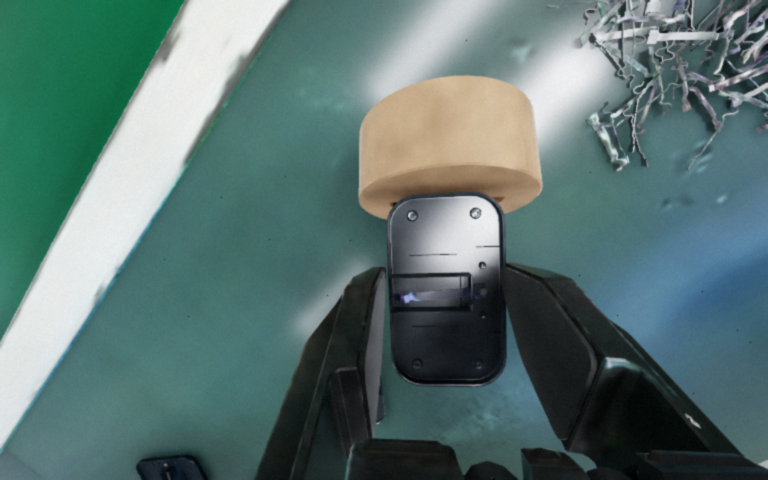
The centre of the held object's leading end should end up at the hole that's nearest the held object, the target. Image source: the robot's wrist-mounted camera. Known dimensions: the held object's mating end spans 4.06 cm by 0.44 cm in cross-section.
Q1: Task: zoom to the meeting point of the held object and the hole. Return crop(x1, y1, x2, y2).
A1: crop(230, 90, 620, 480)
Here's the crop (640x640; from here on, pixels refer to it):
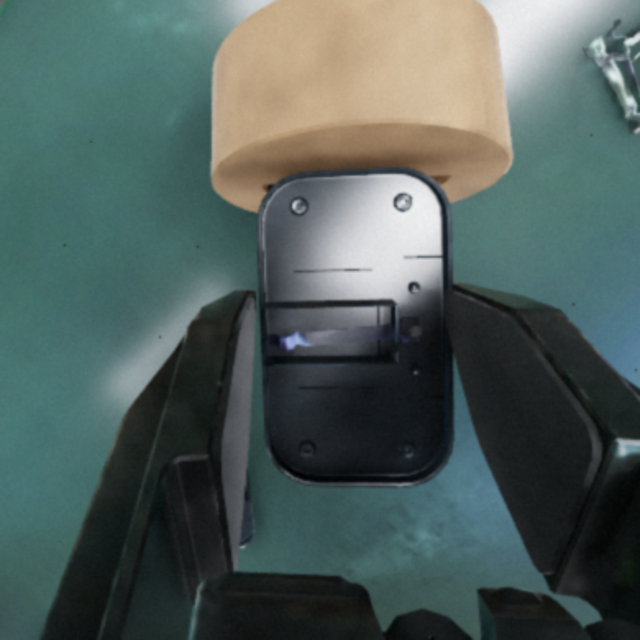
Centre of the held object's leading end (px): (350, 169)
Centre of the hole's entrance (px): (352, 185)
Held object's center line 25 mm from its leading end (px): (352, 286)
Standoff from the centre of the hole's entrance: 1.8 mm
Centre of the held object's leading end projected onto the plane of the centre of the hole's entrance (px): (349, 161)

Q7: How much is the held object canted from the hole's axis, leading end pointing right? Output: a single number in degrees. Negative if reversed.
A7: 1

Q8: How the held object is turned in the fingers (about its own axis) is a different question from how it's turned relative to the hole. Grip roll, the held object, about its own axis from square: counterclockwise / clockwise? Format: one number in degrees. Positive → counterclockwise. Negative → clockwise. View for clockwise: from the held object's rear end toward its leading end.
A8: 0

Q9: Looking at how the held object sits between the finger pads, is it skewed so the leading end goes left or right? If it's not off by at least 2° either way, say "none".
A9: none

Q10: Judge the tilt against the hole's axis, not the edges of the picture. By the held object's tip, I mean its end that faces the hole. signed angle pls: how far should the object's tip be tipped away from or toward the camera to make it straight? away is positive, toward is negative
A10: +16°

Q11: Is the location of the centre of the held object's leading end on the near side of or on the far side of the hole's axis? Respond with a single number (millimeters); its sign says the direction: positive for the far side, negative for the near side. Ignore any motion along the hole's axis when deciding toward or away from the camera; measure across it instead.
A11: -16.2

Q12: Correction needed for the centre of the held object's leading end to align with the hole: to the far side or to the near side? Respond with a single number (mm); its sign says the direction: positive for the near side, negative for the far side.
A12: -16.2
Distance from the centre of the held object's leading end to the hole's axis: 16.2 mm
